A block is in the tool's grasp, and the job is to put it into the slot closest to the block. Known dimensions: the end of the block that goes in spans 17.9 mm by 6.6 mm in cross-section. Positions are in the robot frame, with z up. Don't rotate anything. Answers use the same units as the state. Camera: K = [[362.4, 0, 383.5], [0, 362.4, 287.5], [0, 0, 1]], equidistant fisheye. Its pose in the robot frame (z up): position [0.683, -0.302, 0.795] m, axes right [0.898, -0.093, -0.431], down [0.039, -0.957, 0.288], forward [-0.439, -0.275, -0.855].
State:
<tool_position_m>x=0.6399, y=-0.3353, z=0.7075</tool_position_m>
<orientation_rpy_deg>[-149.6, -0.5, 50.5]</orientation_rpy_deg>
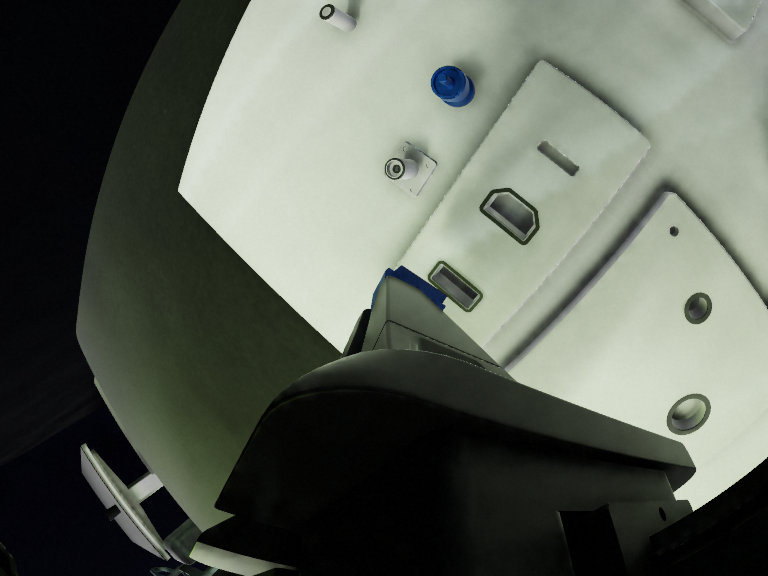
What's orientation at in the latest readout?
[-149.6, -0.5, 50.5]
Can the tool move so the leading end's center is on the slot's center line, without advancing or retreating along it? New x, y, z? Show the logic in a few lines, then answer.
Now at x=0.6399, y=-0.3353, z=0.7075
Move by x=0.0038, y=-0.0081, z=0.0000
x: 0.6399 + 0.0038 = 0.6437
y: -0.3353 - 0.0081 = -0.3434
z: 0.7075 + 0.0000 = 0.7075
Answer: x=0.6437, y=-0.3434, z=0.7075
